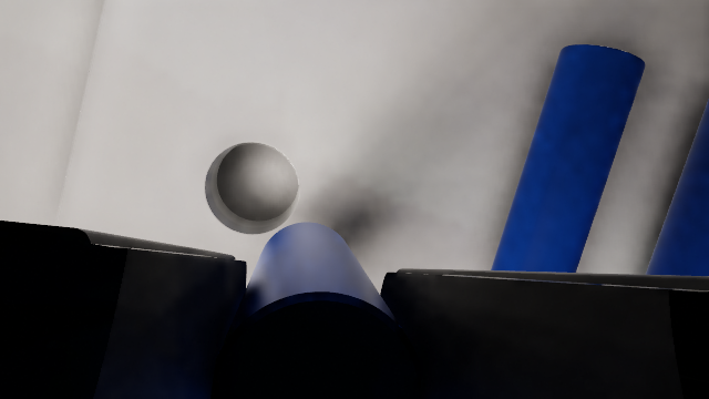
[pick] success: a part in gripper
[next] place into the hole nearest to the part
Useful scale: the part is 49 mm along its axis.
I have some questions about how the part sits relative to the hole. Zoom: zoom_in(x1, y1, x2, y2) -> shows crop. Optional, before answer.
zoom_in(100, 9, 490, 399)
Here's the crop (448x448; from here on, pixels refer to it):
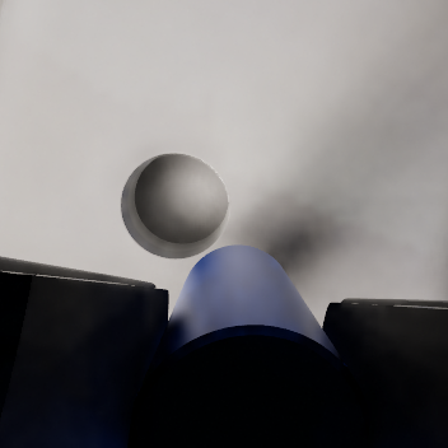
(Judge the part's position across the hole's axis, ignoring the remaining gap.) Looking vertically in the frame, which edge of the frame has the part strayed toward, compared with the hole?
The bottom edge
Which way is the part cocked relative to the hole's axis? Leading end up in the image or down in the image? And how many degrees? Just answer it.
down, 4.6°
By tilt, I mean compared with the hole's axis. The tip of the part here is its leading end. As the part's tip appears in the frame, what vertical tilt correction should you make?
Tip tilted up
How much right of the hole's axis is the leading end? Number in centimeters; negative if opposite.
0.95
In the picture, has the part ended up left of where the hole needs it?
No
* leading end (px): x=237, y=298
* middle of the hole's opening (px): x=175, y=206
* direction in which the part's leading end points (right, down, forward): [-0.11, -0.06, 0.99]
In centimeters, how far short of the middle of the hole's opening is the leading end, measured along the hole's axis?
Hard to tell when looking along the axis: roughly 0.20 to 1.30 cm. A side view would settle it.
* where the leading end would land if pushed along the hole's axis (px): x=236, y=279
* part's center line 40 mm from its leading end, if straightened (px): x=244, y=438
